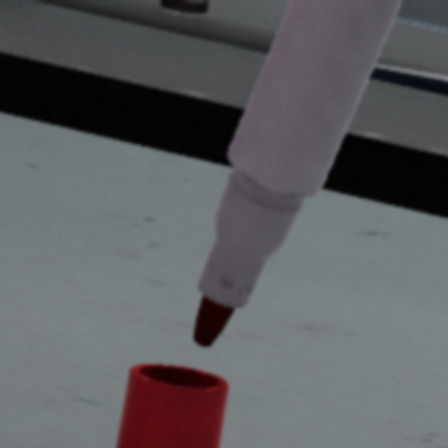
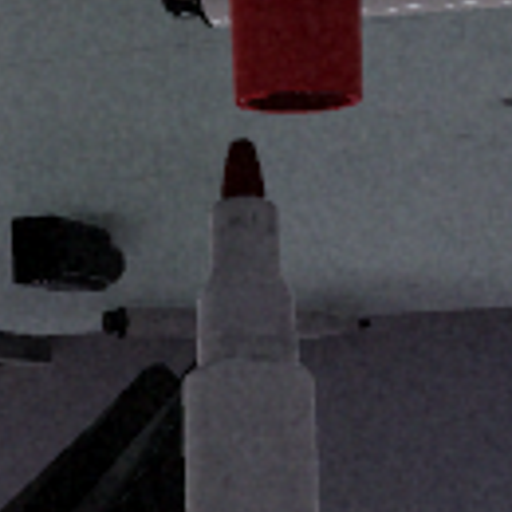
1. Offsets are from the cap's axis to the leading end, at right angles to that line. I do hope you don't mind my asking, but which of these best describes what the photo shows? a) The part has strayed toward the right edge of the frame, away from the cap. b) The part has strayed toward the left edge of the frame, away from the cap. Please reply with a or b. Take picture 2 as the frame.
b
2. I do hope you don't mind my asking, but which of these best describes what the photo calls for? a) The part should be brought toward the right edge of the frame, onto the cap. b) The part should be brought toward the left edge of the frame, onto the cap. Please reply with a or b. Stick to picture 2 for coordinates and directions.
a
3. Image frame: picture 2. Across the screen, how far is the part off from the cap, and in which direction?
4 mm to the left
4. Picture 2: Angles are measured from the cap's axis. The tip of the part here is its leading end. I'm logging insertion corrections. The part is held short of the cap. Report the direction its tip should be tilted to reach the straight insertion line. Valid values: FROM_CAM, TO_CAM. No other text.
TO_CAM
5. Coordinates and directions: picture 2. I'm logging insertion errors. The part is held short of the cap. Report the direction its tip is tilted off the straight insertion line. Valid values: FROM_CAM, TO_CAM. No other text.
FROM_CAM
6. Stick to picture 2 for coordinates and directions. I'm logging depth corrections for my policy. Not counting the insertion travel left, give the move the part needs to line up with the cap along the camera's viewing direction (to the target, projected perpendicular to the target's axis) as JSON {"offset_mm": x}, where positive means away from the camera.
{"offset_mm": -2}
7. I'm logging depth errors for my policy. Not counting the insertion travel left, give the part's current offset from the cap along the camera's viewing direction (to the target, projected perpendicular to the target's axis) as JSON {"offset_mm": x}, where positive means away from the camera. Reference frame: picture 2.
{"offset_mm": 2}
